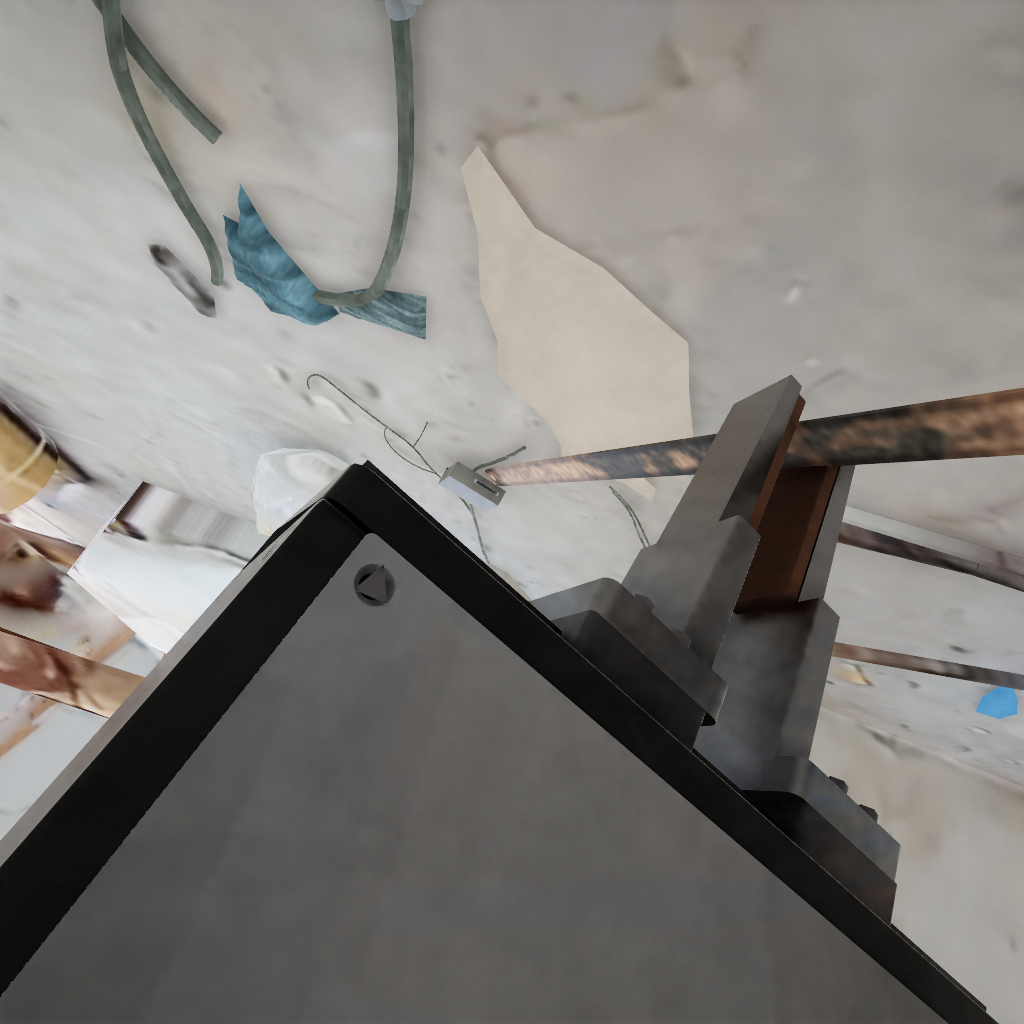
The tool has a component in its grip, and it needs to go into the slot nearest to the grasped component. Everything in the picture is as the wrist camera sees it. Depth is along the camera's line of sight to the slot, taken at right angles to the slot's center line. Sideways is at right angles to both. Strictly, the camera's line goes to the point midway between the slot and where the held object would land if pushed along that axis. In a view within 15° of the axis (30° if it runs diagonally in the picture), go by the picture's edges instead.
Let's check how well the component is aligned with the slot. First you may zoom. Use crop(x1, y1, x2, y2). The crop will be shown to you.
crop(440, 420, 540, 520)
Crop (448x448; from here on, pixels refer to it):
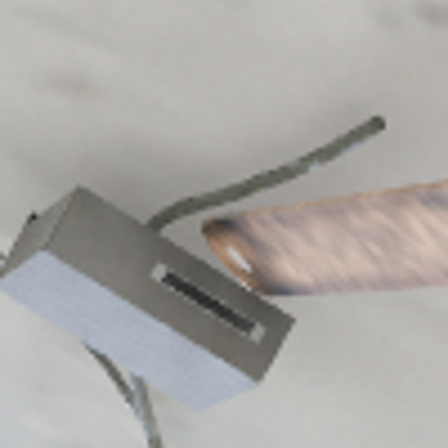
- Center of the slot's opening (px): (208, 302)
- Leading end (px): (224, 258)
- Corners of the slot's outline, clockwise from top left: (167, 269), (256, 324), (249, 336), (160, 281)
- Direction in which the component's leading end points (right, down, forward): [-0.31, -0.02, 0.95]
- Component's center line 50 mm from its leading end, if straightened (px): (357, 183)
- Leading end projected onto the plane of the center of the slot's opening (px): (217, 262)
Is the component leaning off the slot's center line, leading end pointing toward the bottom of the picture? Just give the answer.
No
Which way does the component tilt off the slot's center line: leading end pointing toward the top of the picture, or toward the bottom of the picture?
Up
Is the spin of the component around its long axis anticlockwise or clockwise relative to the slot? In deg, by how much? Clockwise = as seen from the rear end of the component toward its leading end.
Clockwise, 16°
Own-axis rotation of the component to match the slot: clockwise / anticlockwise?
Anticlockwise
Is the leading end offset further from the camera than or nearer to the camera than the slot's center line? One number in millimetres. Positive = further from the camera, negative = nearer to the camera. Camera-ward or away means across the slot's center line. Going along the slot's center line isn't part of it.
3.5
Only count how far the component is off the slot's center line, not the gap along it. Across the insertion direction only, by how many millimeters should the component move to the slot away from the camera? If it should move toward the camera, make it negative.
-3.5 mm
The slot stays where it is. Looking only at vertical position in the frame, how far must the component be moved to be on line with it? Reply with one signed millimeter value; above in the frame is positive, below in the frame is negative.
-3.7 mm
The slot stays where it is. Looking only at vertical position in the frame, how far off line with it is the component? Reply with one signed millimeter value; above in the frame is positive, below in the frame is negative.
+3.7 mm
